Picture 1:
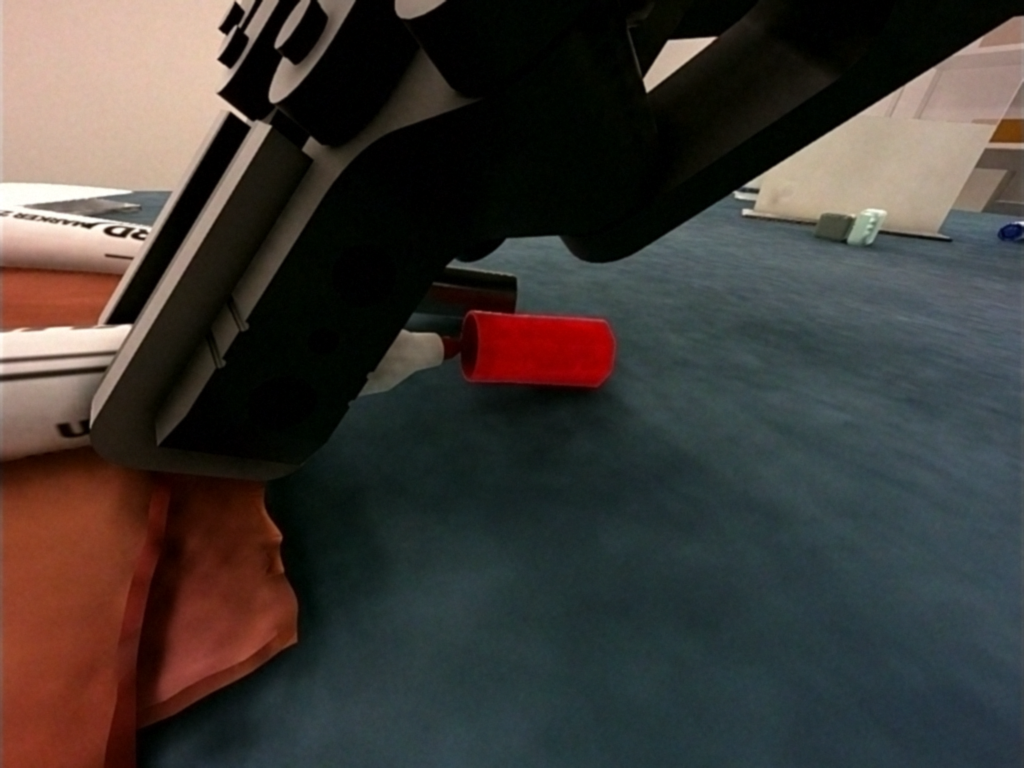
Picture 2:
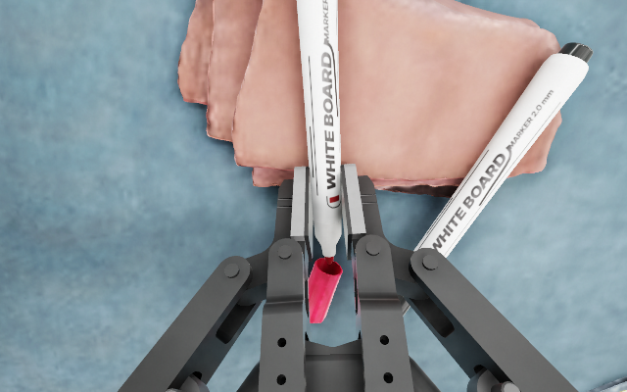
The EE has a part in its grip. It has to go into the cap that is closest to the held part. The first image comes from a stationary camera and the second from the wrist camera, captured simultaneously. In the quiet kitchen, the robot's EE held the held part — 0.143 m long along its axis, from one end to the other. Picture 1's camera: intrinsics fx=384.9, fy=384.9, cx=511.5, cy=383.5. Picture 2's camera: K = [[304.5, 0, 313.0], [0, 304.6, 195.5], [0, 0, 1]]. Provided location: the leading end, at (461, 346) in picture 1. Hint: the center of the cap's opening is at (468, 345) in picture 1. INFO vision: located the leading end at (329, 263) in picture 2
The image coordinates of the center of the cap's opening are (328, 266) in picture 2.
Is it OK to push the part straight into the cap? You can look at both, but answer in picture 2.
No. Tilt the part's tail end 20° to the right and 6° further from the camera, pivoting on its leading end. Then slide it straight in.
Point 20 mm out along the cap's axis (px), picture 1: (366, 340)
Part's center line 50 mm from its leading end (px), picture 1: (122, 382)
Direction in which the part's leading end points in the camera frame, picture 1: [0.75, -0.15, 0.64]
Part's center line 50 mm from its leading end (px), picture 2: (325, 169)
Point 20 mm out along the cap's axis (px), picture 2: (341, 233)
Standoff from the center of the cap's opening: 1.7 mm
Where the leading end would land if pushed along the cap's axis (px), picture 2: (328, 266)
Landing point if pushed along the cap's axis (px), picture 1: (468, 347)
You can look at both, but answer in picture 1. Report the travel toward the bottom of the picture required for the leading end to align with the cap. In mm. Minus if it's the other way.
-0.3
